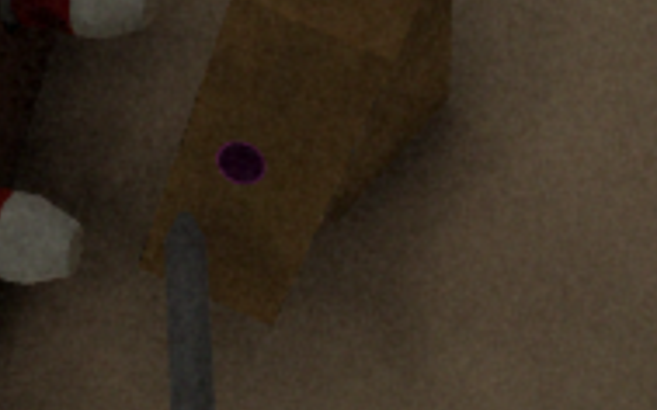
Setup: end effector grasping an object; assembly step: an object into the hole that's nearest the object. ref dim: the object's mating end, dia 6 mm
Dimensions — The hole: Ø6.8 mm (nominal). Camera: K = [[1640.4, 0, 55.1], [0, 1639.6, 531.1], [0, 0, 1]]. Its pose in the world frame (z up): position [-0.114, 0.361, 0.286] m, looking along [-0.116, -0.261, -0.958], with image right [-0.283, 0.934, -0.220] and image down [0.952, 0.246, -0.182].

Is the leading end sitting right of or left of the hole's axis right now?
left

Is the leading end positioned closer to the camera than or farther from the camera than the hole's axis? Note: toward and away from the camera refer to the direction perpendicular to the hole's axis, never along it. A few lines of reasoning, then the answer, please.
Leading end at [184, 216], hole at [241, 163]
Gap along the axis ≈ 8.9 mm
Pushed straight in, it lands at [202, 181]
Its miss has a component of 33.7 px farther from the camera
Scale that way ≈ 5.39 px/mm
Offset = 33.7 / 5.39 = 6.3 mm
Answer: farther

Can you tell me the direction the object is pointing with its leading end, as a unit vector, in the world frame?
[-0.79, -0.33, -0.51]

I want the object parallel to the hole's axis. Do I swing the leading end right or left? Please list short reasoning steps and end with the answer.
Leading end at [184, 216]
30 mm back along its center line: [190, 354]
If it were straight, that would be at [115, 349]
The difference has a component of 68.7 px right
At about 7.44 px/mm, that's 68.7 / 7.44 = 9.2 mm
Its tail end leans asin(9.2 / 30) = 18° that way, so its leading end points left
Answer: right

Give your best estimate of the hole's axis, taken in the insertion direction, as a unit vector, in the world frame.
[-0.85, 0.00, -0.53]

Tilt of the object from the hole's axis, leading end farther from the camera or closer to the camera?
farther

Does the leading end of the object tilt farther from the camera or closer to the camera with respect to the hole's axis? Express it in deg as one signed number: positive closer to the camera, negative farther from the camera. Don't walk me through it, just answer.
-8
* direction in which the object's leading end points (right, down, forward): [0.03, -0.74, 0.67]
